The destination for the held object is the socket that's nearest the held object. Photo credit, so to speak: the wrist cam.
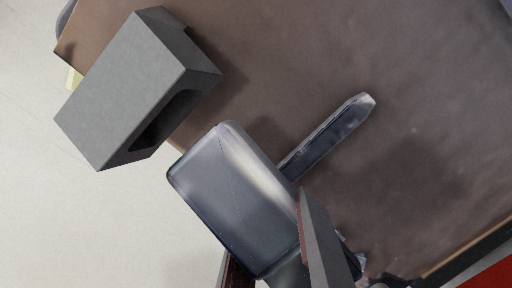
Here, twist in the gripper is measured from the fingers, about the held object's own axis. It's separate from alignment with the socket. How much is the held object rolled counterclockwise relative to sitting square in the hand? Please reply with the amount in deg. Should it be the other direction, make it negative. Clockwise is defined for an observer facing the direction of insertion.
-1
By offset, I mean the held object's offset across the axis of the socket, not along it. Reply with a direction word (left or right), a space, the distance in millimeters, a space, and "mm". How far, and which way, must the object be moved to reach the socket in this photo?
left 4.2 mm
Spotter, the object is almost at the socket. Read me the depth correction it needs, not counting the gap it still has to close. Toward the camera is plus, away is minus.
+3.9 mm
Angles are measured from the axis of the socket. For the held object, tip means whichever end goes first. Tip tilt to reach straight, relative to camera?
6° away from the camera.
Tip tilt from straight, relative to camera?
6° toward the camera.
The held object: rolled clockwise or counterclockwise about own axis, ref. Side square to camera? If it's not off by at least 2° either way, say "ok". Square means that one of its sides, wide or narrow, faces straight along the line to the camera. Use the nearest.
Counterclockwise
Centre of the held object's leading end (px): [197, 144]
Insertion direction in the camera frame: [-0.67, -0.74, 0.11]
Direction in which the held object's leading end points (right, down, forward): [-0.65, -0.76, 0.00]
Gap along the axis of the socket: 19.4 mm
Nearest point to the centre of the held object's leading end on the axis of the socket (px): [190, 148]
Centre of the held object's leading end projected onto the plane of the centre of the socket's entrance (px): [174, 117]
